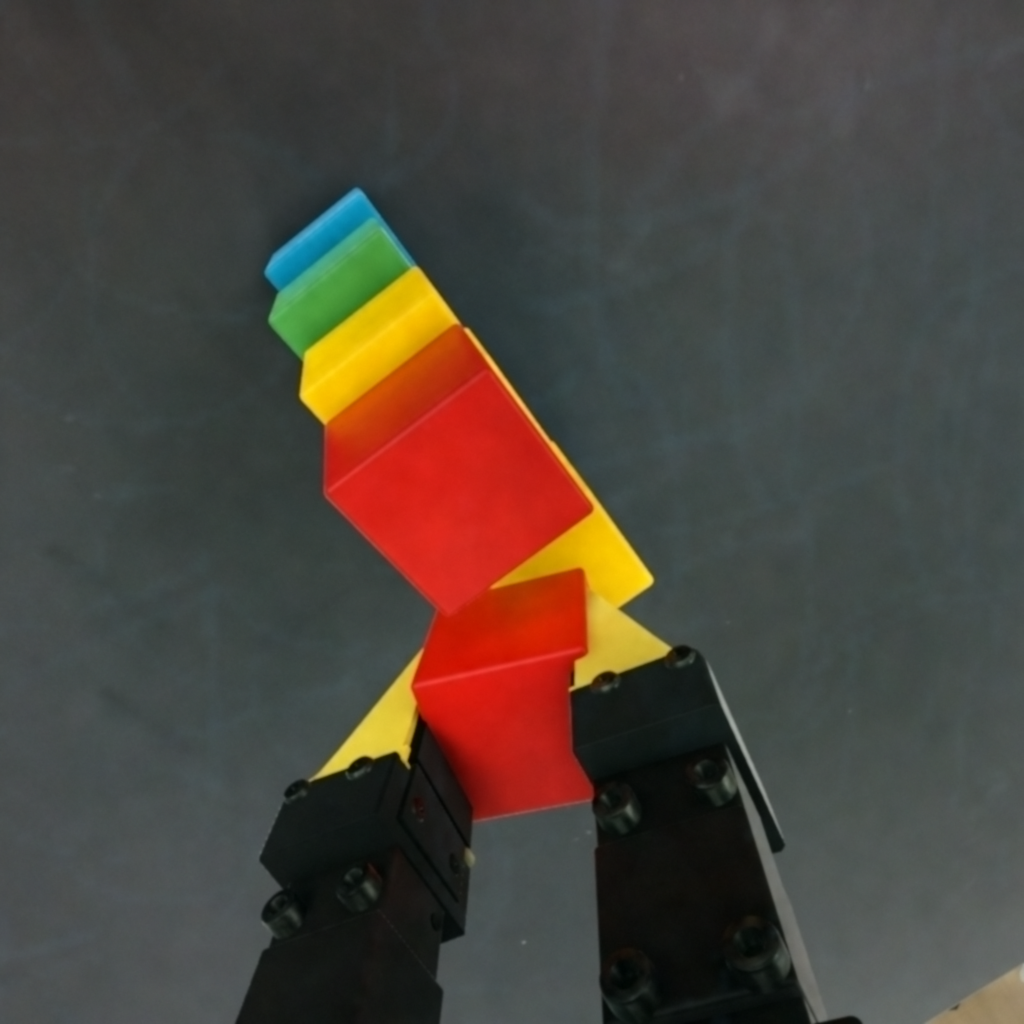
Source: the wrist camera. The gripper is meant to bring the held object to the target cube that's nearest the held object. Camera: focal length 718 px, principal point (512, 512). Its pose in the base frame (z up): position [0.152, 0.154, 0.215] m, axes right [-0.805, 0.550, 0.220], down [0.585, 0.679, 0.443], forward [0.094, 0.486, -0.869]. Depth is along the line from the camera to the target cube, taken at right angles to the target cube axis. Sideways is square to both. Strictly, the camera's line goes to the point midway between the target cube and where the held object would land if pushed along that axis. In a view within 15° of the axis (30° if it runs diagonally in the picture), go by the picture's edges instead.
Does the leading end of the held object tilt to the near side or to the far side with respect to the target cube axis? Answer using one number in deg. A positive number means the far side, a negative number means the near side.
12
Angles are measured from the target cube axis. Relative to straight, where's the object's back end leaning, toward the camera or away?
It's leaning toward the camera.
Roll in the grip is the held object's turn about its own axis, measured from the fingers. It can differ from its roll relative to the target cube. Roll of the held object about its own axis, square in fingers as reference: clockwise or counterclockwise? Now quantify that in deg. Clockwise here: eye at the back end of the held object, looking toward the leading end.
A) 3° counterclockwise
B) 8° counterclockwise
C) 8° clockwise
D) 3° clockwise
C
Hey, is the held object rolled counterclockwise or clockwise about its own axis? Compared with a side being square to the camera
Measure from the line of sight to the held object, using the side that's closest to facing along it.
Counterclockwise
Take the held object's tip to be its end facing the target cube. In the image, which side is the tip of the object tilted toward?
Right
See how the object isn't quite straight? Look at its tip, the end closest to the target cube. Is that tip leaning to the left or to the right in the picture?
Right
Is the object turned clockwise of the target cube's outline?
Yes.
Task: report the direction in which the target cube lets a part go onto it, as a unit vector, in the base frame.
[0.00, 0.00, -1.00]
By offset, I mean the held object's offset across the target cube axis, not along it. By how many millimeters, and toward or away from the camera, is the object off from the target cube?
3.1 mm away from the camera.
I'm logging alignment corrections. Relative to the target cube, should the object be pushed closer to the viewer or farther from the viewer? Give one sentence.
It should be pushed closer to the viewer.
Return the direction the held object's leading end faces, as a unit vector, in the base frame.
[-0.19, 0.25, -0.95]
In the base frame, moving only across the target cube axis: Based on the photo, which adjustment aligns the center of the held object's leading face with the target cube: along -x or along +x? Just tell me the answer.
-x
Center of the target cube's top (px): (567, 579)
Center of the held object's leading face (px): (531, 645)
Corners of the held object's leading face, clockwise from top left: (438, 599), (583, 563), (621, 690), (484, 719)
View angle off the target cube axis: 36°
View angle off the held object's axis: 32°
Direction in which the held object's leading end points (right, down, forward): [0.08, -0.36, 0.93]
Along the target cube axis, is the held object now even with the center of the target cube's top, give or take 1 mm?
No
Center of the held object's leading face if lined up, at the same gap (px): (582, 608)
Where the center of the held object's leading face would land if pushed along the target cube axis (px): (519, 615)
